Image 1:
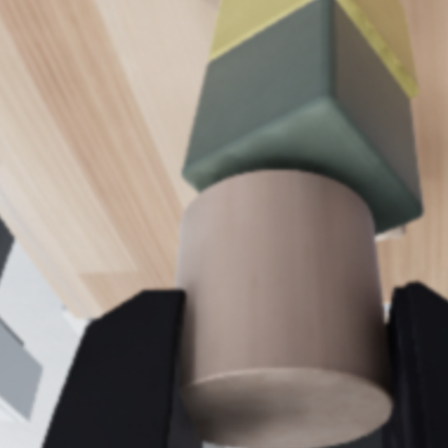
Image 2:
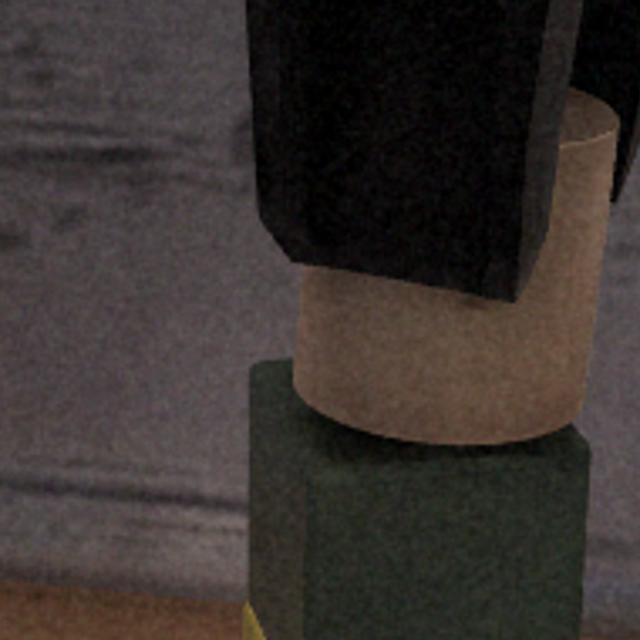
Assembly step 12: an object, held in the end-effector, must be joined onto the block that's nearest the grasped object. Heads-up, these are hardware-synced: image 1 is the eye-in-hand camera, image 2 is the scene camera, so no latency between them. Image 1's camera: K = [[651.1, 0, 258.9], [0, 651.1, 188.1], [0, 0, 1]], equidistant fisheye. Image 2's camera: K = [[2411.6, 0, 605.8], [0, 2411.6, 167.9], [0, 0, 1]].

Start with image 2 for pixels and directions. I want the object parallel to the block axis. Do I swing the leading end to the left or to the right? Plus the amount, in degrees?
2.5° right
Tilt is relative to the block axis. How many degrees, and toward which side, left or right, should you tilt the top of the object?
2.5 degrees, left
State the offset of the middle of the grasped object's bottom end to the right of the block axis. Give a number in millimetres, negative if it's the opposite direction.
2.2
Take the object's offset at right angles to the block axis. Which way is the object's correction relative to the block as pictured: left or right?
Left
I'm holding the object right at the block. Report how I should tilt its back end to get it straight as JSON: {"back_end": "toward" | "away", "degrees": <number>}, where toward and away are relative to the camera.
{"back_end": "toward", "degrees": 3.4}
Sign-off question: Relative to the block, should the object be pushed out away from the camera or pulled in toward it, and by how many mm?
Out away from the camera, 5.0 mm
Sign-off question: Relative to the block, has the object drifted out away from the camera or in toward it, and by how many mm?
In toward the camera, 5.0 mm
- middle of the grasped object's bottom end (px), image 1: (276, 234)
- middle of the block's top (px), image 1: (305, 200)
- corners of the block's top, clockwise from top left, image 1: (174, 178), (330, 100), (429, 221), (286, 274)
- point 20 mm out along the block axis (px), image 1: (301, 318)
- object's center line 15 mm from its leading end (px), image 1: (278, 323)
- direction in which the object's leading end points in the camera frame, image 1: [0.00, -0.76, 0.65]
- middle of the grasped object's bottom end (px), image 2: (439, 387)
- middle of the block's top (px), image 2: (416, 398)
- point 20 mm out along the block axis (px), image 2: (424, 208)
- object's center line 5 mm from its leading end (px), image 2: (444, 338)
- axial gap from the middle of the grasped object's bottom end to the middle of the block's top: 3.6 mm
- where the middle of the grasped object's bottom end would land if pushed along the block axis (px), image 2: (437, 421)
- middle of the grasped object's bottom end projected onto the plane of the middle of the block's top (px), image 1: (278, 215)
